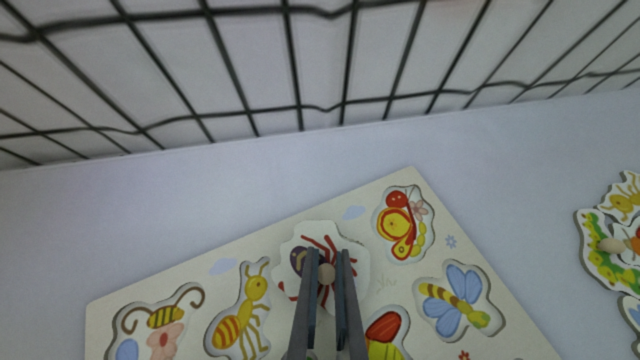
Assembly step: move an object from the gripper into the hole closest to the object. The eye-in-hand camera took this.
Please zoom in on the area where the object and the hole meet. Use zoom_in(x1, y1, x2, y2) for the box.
zoom_in(200, 190, 370, 360)
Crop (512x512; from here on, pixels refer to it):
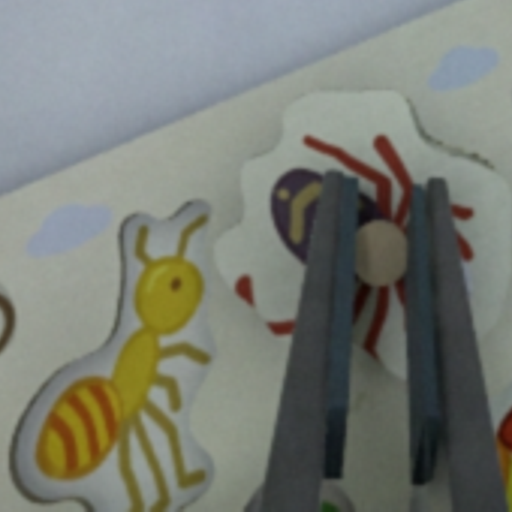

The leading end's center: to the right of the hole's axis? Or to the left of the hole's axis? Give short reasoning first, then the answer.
Leading end at (366, 231), hole at (384, 208)
Gap along the axis ≈ 31.4 mm
Pushed straight in, it lands at (367, 238)
Its miss has a component of 17.0 px to the left
Scale that way ≈ 3.69 px/mm
Offset = 17.0 / 3.69 = 4.6 mm
Answer: left

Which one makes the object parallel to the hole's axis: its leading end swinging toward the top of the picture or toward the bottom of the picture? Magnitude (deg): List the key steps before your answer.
Leading end at (366, 231)
10 mm back along its center line: (367, 246)
If it were straight, that would be at (365, 228)
The difference has a component of 18.2 px toward the bottom of the picture
At about 5.21 px/mm, that's 18.2 / 5.21 = 3.5 mm
Its back end leans asin(3.5 / 10) = 20° that way, so its leading end points toward the top of the picture
Answer: down, 20 deg

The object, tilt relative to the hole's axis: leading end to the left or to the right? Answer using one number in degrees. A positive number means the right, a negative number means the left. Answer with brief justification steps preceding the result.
Leading end at (366, 231)
10 mm back along its center line: (367, 246)
If it were straight, that would be at (365, 228)
The difference has a component of 1.4 px to the right
At about 4.8 px/mm, that's 1.4 / 4.8 = 0.3 mm
Its back end leans asin(0.3 / 10) = 2° that way, so its leading end points to the left
Answer: -2

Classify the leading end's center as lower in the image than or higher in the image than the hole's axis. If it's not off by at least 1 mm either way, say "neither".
lower
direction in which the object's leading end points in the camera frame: [-0.01, 0.09, 1.00]
